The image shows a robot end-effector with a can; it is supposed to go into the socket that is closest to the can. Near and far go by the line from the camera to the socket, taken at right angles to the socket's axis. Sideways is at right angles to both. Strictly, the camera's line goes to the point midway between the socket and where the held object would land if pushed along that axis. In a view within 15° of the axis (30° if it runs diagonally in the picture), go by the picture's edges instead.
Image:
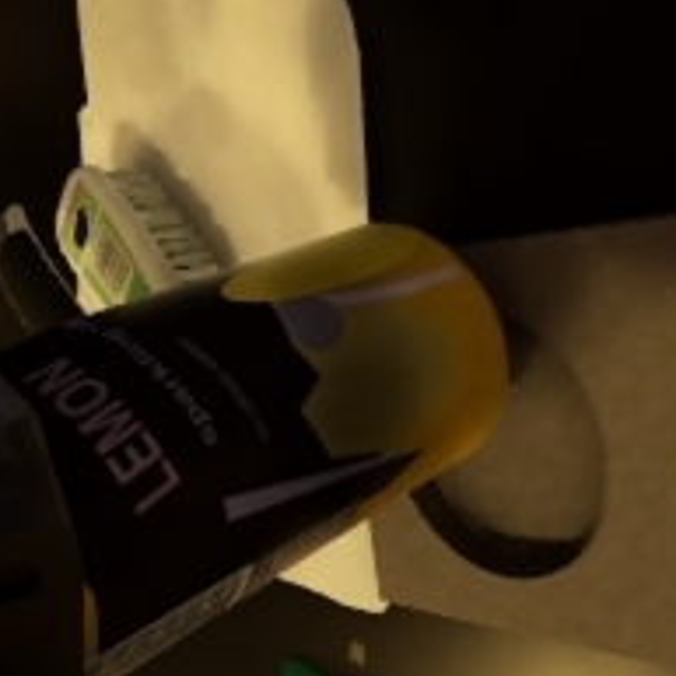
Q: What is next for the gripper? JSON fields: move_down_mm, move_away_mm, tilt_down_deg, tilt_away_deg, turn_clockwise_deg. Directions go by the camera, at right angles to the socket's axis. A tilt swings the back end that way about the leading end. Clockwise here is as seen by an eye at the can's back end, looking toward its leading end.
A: {"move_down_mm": 27.0, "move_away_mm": -4.7, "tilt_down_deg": -9, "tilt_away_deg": -1, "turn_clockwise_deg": 0}
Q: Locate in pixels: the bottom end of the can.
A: [423, 331]
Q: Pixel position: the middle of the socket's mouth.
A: [487, 441]
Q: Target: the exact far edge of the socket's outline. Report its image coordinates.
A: [396, 460]
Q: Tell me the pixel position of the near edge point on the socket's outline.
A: [597, 418]
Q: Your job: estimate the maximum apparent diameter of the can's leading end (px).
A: 205 px
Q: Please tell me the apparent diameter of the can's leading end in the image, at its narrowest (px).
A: 147 px
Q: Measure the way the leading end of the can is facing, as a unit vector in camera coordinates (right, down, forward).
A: [0.72, -0.18, 0.67]
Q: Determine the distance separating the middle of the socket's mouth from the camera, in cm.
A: 22.9 cm
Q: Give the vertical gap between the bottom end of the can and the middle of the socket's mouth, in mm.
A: 4.5 mm
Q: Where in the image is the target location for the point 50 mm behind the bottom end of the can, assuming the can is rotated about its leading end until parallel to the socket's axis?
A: [255, 366]
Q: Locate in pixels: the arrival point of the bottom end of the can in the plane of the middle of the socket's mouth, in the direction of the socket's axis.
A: [436, 329]
